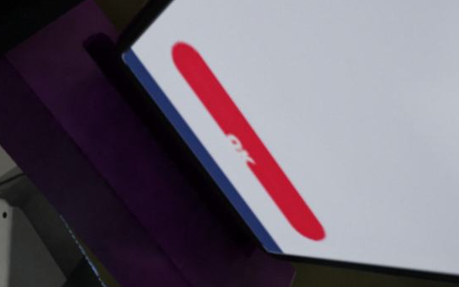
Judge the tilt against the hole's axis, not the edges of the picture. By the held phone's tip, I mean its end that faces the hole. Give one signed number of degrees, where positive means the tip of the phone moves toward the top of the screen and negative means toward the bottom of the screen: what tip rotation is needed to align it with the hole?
-4

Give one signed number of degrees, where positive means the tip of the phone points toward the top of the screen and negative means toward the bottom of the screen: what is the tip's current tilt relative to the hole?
4

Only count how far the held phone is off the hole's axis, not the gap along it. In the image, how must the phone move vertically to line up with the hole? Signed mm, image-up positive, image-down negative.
+3.4 mm

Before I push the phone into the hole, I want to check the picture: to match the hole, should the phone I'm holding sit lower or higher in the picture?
higher

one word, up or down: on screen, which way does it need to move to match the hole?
up

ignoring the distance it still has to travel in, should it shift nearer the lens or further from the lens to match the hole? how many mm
nearer the lens, 4.9 mm

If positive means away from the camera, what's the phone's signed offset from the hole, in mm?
+4.9 mm

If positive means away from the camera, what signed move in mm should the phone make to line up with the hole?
-4.9 mm

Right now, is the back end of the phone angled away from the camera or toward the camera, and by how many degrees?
Toward the camera, 14 degrees

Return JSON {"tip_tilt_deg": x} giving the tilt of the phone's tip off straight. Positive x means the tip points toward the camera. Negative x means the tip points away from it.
{"tip_tilt_deg": -14}
